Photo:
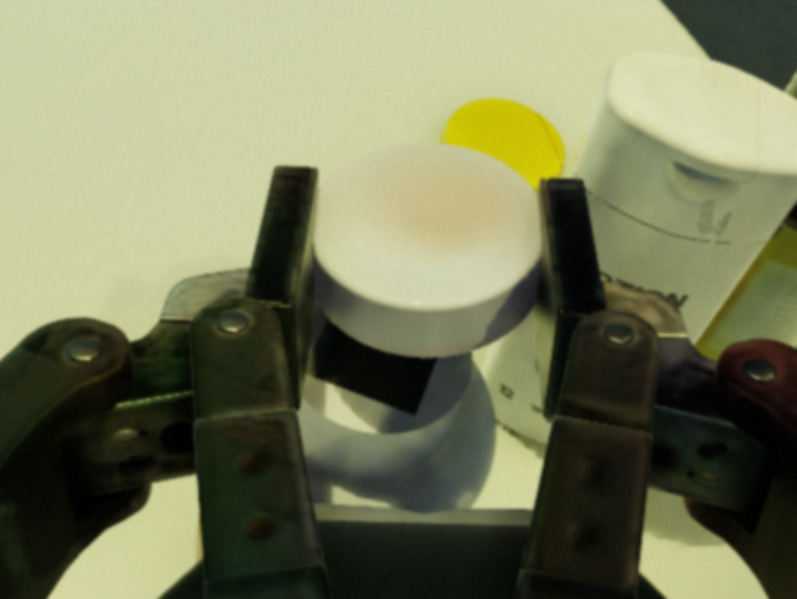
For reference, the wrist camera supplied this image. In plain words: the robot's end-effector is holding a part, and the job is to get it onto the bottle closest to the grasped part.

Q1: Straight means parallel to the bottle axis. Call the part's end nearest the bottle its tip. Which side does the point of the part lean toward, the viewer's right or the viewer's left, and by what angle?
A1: The viewer's right, 12°
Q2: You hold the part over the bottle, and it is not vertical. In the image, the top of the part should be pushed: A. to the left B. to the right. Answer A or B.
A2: B
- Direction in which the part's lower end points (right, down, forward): [-0.04, 0.70, 0.71]
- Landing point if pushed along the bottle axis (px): (408,324)
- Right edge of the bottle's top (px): (471,377)
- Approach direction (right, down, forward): [-0.23, 0.61, 0.76]
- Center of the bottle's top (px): (378,347)
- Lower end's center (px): (426,269)
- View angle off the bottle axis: 35°
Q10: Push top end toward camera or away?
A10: toward
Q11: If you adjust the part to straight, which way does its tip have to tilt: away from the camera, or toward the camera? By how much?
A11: Away from the camera, 4 degrees
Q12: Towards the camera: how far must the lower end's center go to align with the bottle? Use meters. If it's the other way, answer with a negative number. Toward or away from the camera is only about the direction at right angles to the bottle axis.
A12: +0.0069
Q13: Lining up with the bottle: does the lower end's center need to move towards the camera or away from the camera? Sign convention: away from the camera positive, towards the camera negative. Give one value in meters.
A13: -0.0069
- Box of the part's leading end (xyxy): [309, 191, 542, 359]
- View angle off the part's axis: 44°
